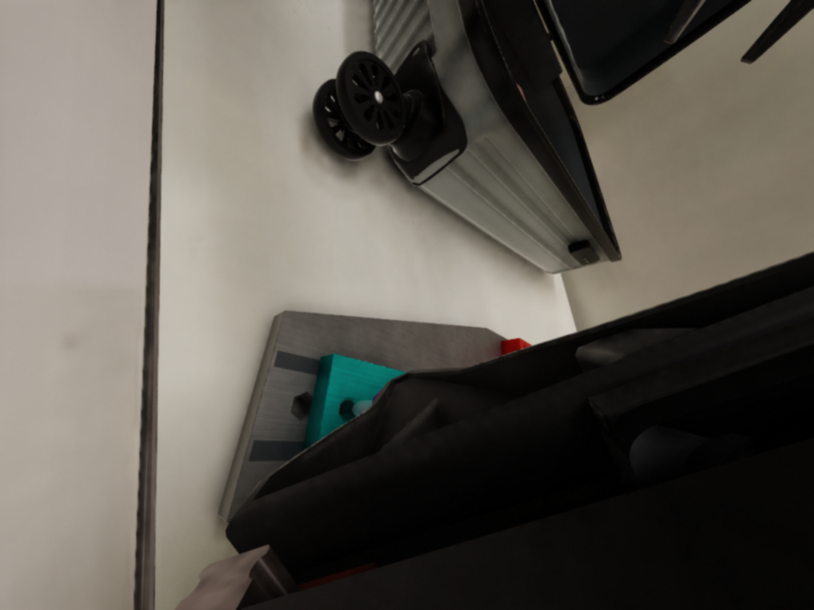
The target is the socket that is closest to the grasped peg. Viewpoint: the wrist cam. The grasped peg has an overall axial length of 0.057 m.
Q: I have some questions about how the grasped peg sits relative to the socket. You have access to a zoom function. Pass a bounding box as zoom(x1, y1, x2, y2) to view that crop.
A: zoom(290, 370, 390, 470)
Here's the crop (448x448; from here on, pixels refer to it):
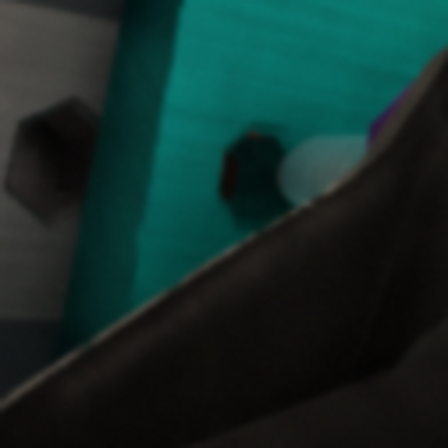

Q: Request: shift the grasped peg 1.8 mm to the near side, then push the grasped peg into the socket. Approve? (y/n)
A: Yes. It's already straight, so go ahead.

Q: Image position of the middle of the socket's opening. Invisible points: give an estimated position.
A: (262, 175)

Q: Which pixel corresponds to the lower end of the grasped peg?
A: (295, 174)

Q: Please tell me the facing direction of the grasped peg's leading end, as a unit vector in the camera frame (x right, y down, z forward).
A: [-0.70, 0.24, 0.67]

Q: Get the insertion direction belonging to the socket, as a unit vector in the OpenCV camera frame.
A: [-0.71, 0.25, 0.66]

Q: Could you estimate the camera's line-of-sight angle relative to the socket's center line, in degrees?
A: 34 degrees

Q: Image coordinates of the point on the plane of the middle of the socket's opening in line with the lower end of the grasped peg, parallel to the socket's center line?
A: (276, 174)

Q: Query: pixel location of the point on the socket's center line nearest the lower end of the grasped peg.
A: (282, 176)
